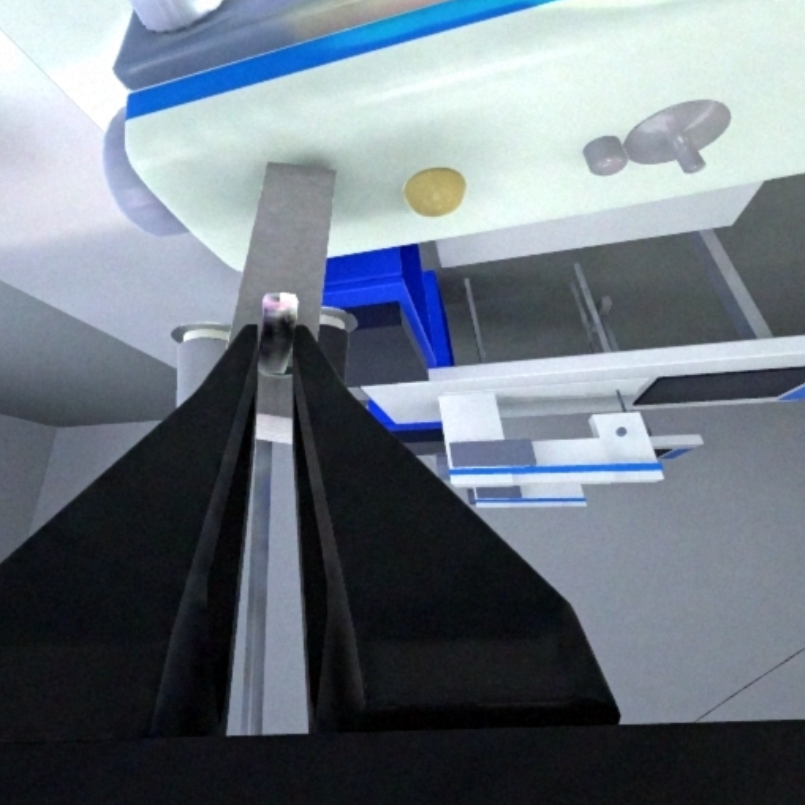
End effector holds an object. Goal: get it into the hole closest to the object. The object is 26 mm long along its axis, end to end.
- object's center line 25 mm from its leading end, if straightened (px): [273, 330]
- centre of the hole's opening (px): [281, 362]
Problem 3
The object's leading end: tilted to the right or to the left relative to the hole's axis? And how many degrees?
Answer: left, 2°
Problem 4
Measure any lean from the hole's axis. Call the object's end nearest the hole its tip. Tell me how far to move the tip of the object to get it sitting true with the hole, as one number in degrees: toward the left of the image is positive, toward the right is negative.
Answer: -2°
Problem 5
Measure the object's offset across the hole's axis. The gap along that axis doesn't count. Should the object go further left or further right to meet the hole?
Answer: right
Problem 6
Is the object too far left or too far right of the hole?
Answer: left
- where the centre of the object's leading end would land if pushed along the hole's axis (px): [270, 382]
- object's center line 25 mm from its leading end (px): [279, 304]
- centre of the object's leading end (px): [271, 365]
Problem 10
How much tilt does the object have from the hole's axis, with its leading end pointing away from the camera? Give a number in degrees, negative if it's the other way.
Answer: -14
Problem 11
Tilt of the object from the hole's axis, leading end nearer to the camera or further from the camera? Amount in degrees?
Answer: nearer, 14°
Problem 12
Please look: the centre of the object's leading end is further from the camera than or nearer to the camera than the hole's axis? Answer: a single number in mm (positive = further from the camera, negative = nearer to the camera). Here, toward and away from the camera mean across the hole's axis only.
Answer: -5.7
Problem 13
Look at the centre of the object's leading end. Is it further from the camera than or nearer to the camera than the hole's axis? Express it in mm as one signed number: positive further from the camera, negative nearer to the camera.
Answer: -5.7
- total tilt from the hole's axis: 14°
